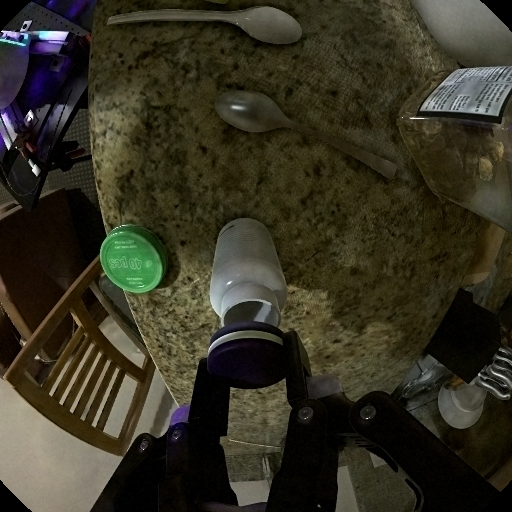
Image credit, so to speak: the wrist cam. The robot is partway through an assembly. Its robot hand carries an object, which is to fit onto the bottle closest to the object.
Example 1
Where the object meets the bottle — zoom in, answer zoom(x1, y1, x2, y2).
zoom(200, 270, 330, 400)
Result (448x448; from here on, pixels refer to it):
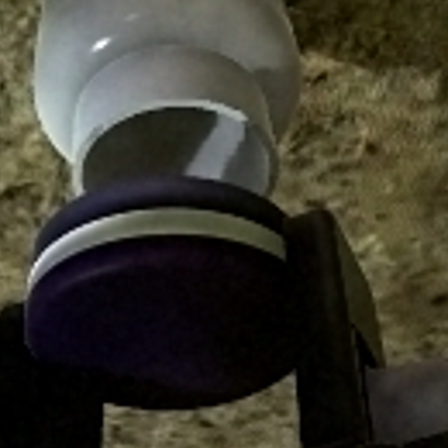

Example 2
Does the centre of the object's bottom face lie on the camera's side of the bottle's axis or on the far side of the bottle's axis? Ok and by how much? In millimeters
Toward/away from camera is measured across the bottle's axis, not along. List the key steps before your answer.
Leading end at (169, 267), bottle at (176, 178)
Gap along the axis ≈ 19.2 mm
Pushed straight on, it lands at (162, 176)
Its miss has a component of 2.4 px towards the camera
Scale that way ≈ 4.28 px/mm
Offset = 2.4 / 4.28 = 0.6 mm
So: Camera's side, 0.6 mm

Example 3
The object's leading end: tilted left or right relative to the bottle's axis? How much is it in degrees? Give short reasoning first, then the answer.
Leading end at (169, 267)
10 mm back along its center line: (170, 323)
If it were straight, that would be at (173, 322)
The difference has a component of 2.7 px left
At about 7.3 px/mm, that's 2.7 / 7.3 = 0.4 mm
Its rear end leans asin(0.4 / 10) = 2° that way, so its leading end points right
So: Right, 2°

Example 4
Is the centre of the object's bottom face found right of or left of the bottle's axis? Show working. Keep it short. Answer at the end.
Leading end at (169, 267), bottle at (176, 178)
Gap along the axis ≈ 19.2 mm
Pushed straight on, it lands at (162, 176)
Its miss has a component of 13.1 px left
Scale that way ≈ 6.13 px/mm
Offset = 13.1 / 6.13 = 2.1 mm
So: Left

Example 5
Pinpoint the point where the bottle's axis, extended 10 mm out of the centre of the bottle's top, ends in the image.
(180, 223)
